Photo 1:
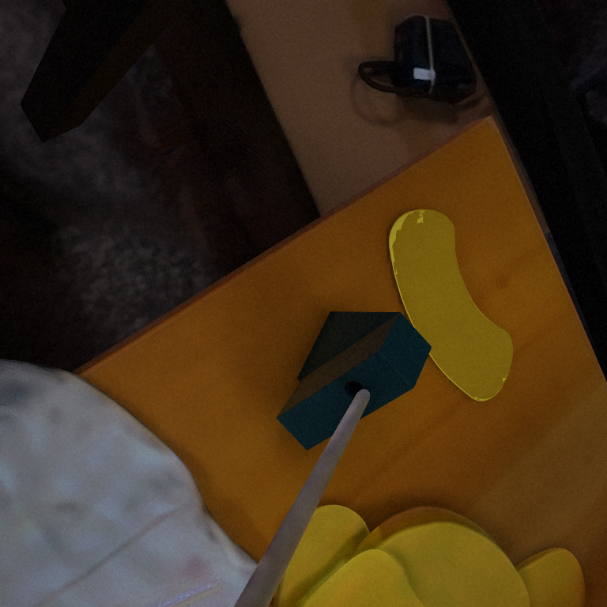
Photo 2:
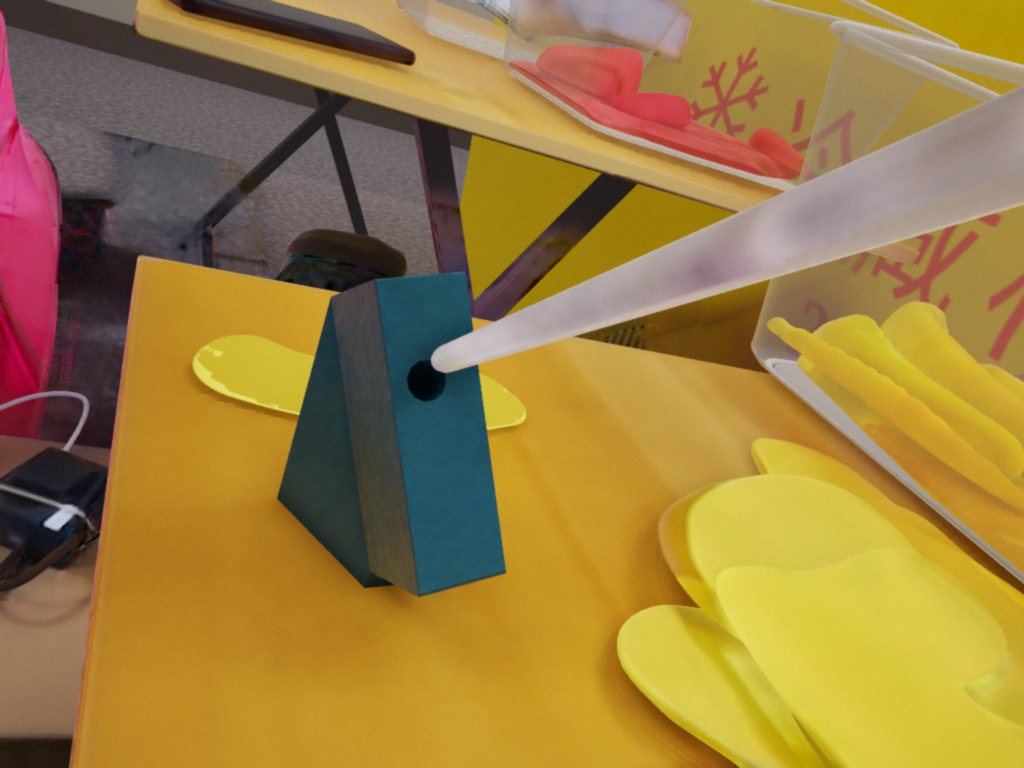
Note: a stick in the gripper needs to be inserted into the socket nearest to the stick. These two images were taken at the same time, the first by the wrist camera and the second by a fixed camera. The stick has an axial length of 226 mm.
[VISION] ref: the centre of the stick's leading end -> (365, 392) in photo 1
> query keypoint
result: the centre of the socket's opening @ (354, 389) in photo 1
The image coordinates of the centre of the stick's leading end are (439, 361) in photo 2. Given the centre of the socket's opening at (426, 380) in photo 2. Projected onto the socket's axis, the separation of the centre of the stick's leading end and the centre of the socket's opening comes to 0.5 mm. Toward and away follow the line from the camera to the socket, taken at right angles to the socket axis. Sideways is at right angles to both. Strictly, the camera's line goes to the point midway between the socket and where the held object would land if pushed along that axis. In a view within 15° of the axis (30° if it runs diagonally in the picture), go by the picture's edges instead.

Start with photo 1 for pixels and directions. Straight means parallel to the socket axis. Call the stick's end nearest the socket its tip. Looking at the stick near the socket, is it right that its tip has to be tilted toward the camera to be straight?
Yes

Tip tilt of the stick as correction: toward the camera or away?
As correction, the tip should be tilted 5° toward the camera.

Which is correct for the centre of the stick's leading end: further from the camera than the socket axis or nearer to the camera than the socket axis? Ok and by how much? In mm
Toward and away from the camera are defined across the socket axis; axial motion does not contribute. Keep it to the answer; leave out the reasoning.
Nearer, 1.8 mm

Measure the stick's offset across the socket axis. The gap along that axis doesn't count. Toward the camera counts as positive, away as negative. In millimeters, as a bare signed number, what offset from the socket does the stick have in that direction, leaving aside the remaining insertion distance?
1.8

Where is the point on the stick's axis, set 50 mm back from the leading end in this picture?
(319, 478)

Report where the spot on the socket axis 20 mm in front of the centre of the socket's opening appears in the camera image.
(335, 423)

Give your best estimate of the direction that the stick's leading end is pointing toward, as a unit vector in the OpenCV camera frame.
[0.34, -0.40, 0.85]

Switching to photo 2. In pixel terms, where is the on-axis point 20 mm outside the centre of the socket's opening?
(474, 377)

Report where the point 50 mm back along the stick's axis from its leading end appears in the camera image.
(574, 311)

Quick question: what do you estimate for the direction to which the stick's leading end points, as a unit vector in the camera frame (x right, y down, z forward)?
[-0.42, 0.10, 0.90]

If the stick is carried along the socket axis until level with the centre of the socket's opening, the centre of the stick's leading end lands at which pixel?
(438, 361)

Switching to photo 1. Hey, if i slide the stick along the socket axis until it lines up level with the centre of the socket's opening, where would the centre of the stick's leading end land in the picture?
(365, 391)

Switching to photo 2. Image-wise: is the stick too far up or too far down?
Too far up

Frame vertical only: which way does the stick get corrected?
Toward the bottom
